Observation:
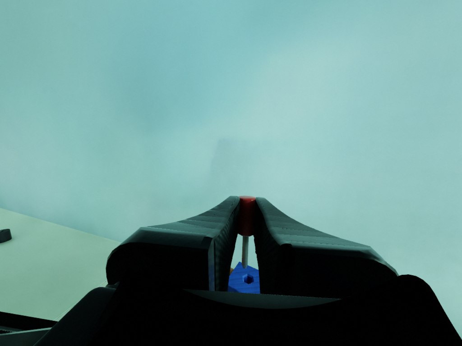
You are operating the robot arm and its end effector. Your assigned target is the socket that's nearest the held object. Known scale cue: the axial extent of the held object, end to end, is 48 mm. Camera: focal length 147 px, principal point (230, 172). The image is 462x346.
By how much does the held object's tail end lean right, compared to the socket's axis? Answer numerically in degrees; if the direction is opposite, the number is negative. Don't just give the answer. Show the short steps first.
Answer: Leading end at (244, 268)
30 mm back along its center line: (246, 223)
If it were straight, that would be at (246, 226)
The difference has a component of 0.5 px left
At about 1.54 px/mm, that's 0.5 / 1.54 = 0.3 mm
Its tail end leans asin(0.3 / 30) = 1° that way, so its leading end points right
Final answer: -1
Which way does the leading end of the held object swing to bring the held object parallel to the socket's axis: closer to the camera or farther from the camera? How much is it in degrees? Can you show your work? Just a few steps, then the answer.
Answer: Leading end at (244, 268)
30 mm back along its center line: (246, 223)
If it were straight, that would be at (246, 226)
The difference has a component of 3.4 px farther from the camera
At about 0.77 px/mm, that's 3.4 / 0.77 = 4.4 mm
Its tail end leans asin(4.4 / 30) = 8° that way, so its leading end points closer to the camera
Final answer: 8° farther
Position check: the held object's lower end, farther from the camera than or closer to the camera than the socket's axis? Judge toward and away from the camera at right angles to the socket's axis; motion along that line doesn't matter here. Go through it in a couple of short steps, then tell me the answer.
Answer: Leading end at (244, 268), socket at (248, 278)
Gap along the axis ≈ 6.4 mm
Pushed straight in, it lands at (244, 276)
Its miss has a component of 2.0 px farther from the camera
Scale that way ≈ 1.27 px/mm
Offset = 2.0 / 1.27 = 1.6 mm
Final answer: farther
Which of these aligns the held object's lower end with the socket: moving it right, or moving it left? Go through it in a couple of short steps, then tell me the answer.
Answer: Leading end at (244, 268), socket at (248, 278)
Gap along the axis ≈ 6.4 mm
Pushed straight in, it lands at (244, 276)
Its miss has a component of 4.2 px left
Scale that way ≈ 1.5 px/mm
Offset = 4.2 / 1.5 = 2.8 mm
Final answer: right
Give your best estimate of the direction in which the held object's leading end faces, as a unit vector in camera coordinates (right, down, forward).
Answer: [-0.04, 1.00, 0.01]
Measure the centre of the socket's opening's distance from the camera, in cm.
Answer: 12.2 cm
